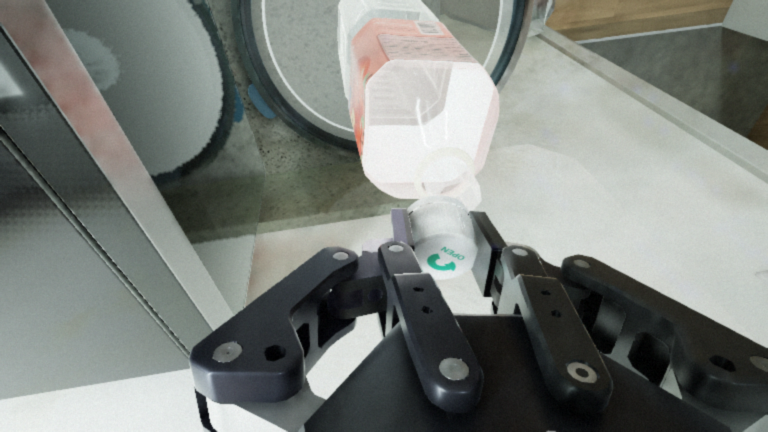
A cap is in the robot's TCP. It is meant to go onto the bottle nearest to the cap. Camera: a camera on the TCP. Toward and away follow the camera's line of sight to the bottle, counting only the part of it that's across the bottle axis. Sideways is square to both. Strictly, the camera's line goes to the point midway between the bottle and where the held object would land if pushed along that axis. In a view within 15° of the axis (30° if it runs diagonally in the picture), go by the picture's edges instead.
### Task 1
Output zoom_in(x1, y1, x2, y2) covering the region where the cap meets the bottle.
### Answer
zoom_in(360, 140, 510, 290)
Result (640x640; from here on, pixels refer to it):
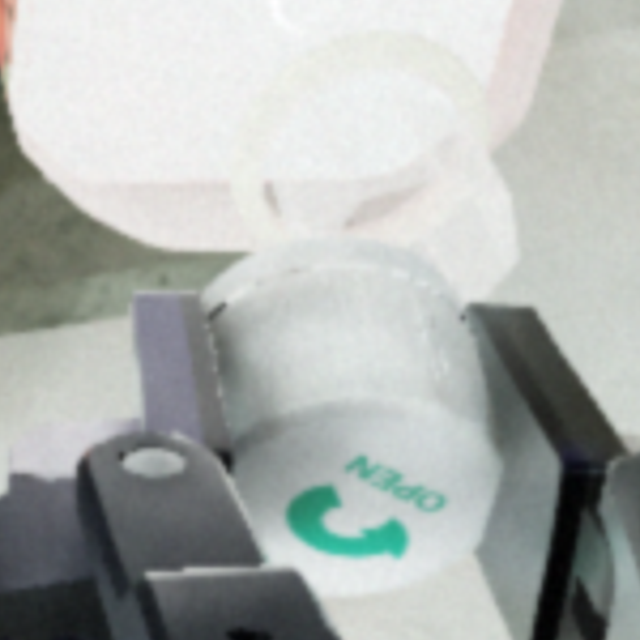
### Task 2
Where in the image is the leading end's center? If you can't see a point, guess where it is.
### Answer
(320, 344)
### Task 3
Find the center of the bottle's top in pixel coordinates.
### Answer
(413, 259)
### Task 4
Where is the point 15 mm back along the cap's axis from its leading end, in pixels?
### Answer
(336, 445)
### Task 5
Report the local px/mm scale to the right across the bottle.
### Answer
9.1
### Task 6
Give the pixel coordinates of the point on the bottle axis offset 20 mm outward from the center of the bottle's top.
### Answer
(469, 380)
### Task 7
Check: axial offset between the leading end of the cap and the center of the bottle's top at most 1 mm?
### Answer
No
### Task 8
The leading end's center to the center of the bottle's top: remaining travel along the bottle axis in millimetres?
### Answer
9.6 mm
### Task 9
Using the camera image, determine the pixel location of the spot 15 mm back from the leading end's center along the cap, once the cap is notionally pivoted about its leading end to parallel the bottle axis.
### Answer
(357, 442)
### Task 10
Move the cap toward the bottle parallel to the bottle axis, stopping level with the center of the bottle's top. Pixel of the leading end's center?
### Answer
(300, 287)
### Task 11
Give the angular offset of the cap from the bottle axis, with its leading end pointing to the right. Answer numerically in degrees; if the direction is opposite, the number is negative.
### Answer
8
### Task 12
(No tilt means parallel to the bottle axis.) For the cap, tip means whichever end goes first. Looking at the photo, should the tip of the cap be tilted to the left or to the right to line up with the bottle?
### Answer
To the left.
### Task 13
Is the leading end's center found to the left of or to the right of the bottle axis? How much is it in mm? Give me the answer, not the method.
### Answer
12.8 mm left
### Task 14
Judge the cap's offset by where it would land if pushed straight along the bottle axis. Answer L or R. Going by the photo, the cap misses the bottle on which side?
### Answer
L
